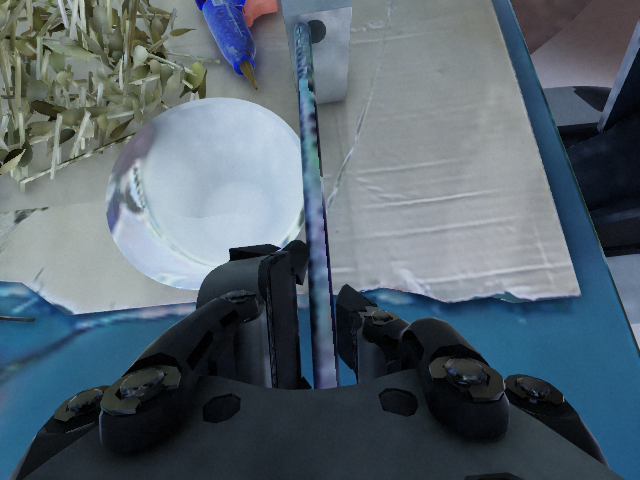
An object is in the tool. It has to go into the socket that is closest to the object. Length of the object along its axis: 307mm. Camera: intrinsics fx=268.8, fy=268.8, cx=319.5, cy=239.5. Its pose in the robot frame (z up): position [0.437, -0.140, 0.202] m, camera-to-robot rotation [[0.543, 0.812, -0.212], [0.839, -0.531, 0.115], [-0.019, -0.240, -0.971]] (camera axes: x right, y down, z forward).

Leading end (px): (302, 30)
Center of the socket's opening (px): (314, 32)
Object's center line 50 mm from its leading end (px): (306, 96)
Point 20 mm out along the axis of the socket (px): (318, 57)
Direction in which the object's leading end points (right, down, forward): [-0.07, -0.96, 0.28]
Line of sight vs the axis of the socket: 39 degrees
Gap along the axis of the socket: 0.1 cm
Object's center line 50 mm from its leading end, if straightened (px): (312, 98)
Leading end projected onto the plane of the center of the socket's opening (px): (302, 29)
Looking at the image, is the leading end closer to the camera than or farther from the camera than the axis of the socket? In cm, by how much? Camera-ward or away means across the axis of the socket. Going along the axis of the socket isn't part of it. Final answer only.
Closer, 0.3 cm
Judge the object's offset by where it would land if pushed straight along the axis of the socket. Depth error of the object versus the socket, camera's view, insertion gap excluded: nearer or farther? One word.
nearer
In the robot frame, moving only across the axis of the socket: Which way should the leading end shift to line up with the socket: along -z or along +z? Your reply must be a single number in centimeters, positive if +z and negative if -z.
-0.2
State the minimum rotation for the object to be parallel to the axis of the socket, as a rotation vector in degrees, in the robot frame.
[1, 2, 4]
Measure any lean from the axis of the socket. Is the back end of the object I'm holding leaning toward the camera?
Yes.
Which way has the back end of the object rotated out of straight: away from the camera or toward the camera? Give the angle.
Toward the camera, 3°
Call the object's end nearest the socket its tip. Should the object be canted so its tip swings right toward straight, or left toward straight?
Left
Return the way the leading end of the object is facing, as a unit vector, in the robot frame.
[-0.87, 0.48, -0.04]
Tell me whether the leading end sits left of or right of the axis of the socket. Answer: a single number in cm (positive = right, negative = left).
-0.7
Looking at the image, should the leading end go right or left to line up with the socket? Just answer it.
Right
